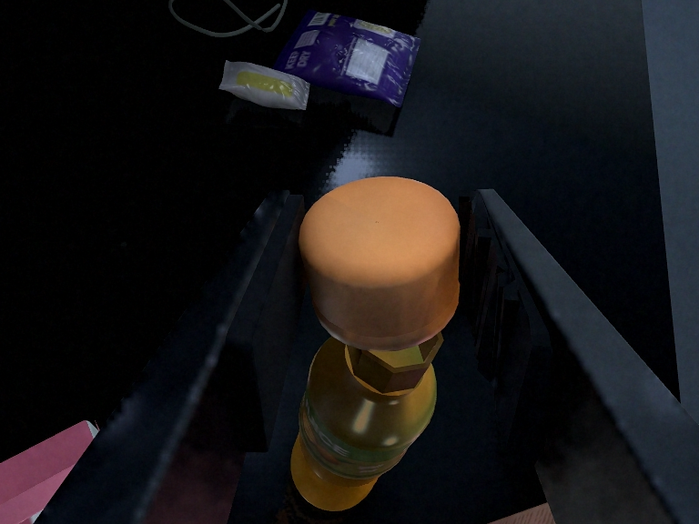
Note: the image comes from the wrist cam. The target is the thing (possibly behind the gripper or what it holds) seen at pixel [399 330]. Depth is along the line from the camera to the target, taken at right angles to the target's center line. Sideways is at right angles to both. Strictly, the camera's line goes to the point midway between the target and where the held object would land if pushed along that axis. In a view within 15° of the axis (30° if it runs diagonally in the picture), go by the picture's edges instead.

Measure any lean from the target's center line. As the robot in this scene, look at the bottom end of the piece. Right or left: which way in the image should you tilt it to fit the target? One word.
left
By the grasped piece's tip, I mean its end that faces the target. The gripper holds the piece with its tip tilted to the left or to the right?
The tip is tilted to the right.
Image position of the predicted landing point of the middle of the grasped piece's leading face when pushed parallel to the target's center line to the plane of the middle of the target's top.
[360, 352]
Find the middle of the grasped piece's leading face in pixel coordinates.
[384, 289]
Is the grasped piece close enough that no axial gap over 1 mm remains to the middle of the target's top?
No
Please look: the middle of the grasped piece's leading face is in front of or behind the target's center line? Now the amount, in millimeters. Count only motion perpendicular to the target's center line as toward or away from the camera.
In front, 11 mm
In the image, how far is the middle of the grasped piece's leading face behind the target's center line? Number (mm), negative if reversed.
-11
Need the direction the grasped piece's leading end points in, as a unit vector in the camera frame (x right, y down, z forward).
[0.13, 0.69, 0.72]
